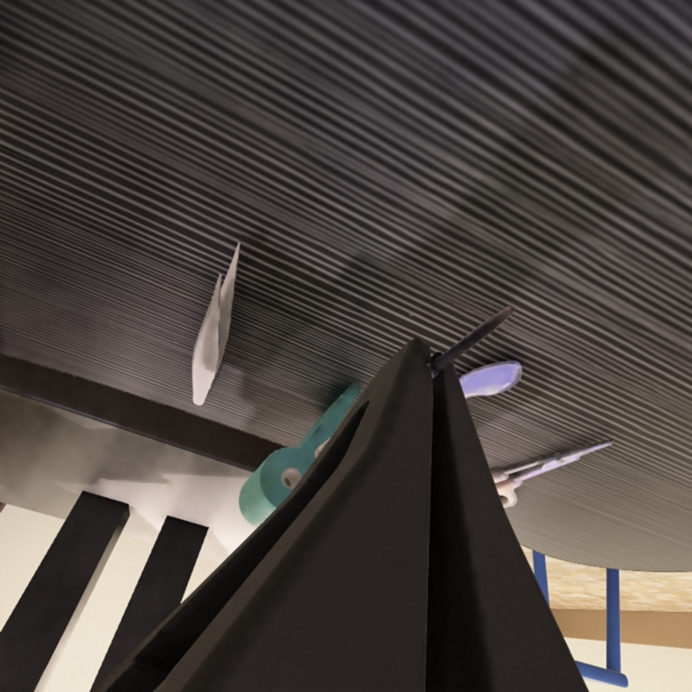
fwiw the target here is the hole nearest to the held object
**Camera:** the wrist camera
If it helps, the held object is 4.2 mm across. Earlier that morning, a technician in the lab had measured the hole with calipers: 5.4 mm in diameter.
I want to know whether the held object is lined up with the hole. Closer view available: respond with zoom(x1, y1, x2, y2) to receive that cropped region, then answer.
zoom(260, 430, 360, 530)
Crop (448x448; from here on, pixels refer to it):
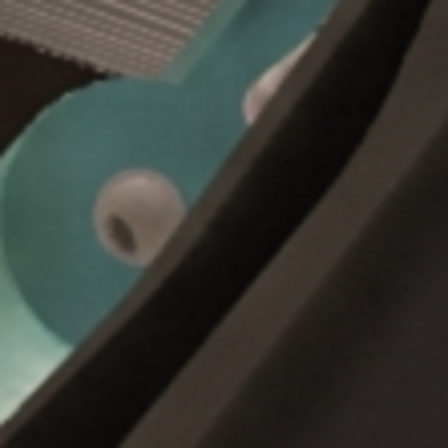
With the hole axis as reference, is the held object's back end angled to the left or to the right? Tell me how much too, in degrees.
Unclear from this view: somewhere between 38.0° left and 5.0° right. I'd look again from closer, or from another side.
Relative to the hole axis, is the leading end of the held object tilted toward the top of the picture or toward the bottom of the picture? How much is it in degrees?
Hard to tell from this view: probably between 16.0° up and 27.0° down. A closer look or another angle would help.
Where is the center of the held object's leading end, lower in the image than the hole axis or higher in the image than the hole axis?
Higher
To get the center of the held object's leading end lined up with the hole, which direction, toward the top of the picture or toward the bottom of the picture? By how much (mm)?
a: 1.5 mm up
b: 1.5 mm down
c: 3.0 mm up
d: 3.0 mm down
b
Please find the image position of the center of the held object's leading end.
(273, 111)
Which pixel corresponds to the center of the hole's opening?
(140, 216)
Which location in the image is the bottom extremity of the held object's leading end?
(271, 145)
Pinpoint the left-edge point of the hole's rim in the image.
(102, 212)
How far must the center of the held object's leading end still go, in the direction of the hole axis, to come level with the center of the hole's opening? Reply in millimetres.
22.0 mm
